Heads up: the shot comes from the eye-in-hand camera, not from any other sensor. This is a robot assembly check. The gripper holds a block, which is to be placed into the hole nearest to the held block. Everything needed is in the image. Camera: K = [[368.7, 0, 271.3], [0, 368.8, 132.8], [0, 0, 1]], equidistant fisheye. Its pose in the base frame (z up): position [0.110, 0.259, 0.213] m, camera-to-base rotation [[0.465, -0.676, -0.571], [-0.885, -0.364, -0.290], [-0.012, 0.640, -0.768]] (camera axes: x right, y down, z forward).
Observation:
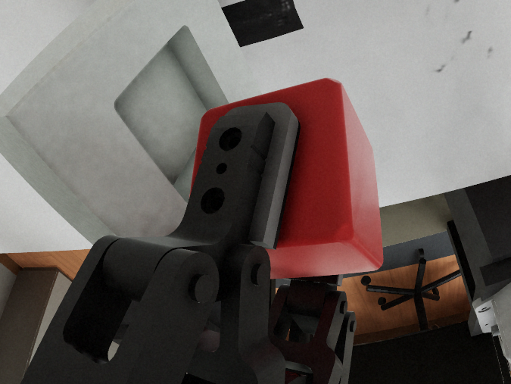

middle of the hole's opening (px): [185, 112]
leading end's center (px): [230, 201]
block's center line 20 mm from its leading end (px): [282, 194]
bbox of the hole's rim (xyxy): [111, 22, 237, 206]
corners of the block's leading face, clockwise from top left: [199, 109], [263, 168], [258, 279], [179, 251]
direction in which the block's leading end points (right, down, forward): [-0.90, 0.20, 0.38]
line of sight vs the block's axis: 59 deg
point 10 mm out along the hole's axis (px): [205, 110]
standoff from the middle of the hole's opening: 23.1 mm
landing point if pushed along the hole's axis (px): [180, 198]
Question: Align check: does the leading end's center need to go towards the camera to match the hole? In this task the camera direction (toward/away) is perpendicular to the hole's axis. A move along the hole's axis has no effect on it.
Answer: no
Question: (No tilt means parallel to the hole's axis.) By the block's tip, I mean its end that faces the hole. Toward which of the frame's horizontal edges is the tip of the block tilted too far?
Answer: Toward the bottom edge
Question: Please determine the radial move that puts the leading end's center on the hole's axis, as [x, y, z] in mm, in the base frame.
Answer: [19.8, 9.6, -25.5]
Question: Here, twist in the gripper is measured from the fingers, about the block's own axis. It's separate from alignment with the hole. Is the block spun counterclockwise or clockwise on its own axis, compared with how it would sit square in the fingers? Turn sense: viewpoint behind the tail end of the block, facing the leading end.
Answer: counterclockwise
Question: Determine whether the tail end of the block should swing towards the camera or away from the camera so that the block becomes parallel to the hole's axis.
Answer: towards
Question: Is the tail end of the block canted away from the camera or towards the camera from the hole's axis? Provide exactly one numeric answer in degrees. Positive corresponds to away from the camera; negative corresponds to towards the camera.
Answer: 4
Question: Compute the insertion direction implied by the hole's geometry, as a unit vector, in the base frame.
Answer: [-0.71, 0.63, -0.31]
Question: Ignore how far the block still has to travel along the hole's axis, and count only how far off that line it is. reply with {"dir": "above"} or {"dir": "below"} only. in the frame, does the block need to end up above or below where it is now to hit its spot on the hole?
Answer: {"dir": "above"}
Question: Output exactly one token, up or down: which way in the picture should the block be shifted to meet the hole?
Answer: up
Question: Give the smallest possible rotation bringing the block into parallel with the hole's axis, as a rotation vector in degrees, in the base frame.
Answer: [-6, -8, -3]
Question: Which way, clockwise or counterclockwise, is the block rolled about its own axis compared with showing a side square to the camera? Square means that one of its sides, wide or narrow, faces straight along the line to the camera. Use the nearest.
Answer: clockwise
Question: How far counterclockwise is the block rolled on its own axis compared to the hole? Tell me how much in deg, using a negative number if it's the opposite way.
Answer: 17
